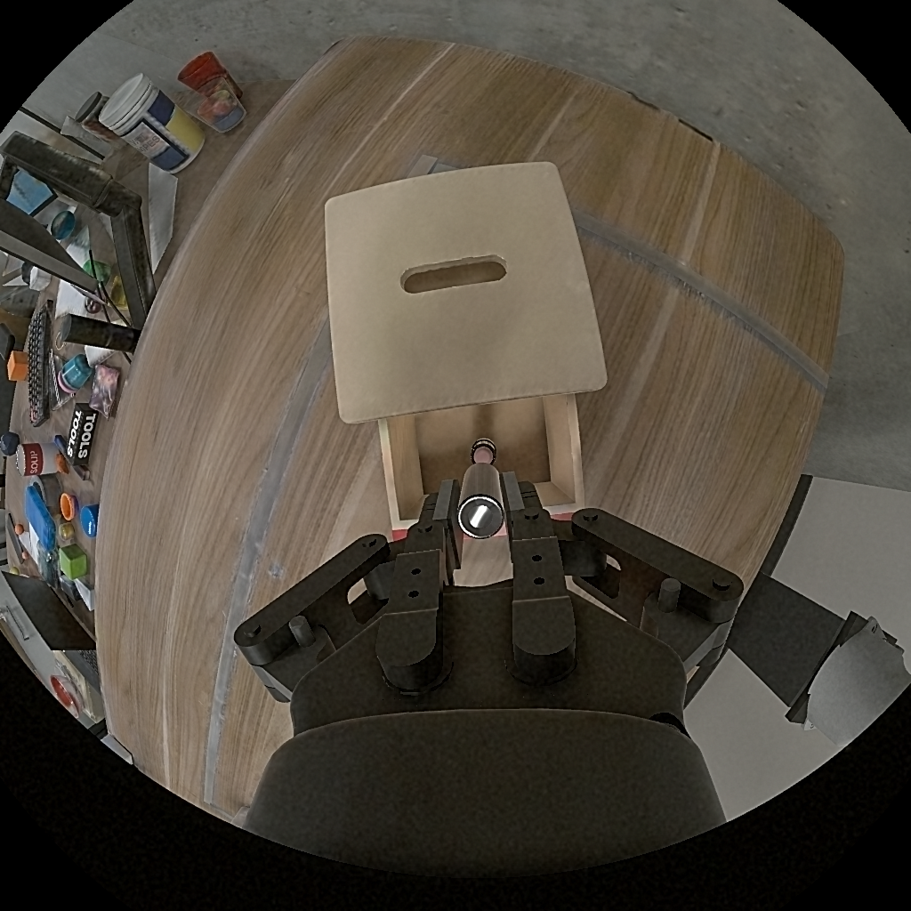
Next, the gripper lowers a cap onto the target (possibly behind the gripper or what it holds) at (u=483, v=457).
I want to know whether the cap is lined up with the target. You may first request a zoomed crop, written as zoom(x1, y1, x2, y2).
zoom(440, 430, 540, 530)
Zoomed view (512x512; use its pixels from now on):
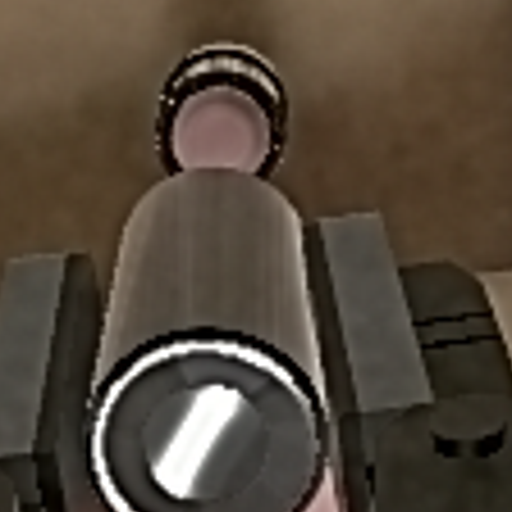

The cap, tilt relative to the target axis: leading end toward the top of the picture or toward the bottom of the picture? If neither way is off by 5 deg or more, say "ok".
up

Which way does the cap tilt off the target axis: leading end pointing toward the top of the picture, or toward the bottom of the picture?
up

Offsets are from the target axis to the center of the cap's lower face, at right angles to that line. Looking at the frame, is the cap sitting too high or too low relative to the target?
Too low

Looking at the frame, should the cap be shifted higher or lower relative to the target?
Higher

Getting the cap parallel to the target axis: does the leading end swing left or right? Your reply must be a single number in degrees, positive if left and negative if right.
-1

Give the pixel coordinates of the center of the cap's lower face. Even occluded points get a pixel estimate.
(213, 256)

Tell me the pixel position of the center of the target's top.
(220, 139)

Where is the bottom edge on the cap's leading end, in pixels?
(213, 344)

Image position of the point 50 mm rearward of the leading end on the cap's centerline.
(208, 420)

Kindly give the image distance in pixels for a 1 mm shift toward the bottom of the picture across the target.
8.4

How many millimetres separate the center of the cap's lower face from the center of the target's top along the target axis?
Unclear from nearly end-on: probably 29 to 53 mm. A side view would help.

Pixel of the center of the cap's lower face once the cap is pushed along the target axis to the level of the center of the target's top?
(219, 218)
